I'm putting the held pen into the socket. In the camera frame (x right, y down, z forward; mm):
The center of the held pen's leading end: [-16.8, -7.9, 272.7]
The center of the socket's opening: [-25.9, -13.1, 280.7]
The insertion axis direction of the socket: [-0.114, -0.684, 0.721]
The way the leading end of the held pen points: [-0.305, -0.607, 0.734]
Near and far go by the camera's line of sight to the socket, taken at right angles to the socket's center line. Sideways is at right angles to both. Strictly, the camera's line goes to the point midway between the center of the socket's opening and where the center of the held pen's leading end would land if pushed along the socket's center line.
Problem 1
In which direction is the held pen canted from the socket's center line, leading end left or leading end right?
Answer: left
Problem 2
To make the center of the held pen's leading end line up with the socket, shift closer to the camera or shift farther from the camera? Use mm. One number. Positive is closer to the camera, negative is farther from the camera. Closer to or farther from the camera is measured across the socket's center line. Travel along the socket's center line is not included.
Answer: -1.7
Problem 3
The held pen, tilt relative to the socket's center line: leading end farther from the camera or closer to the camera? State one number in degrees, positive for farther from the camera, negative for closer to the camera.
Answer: 3.7
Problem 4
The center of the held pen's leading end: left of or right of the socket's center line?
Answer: right
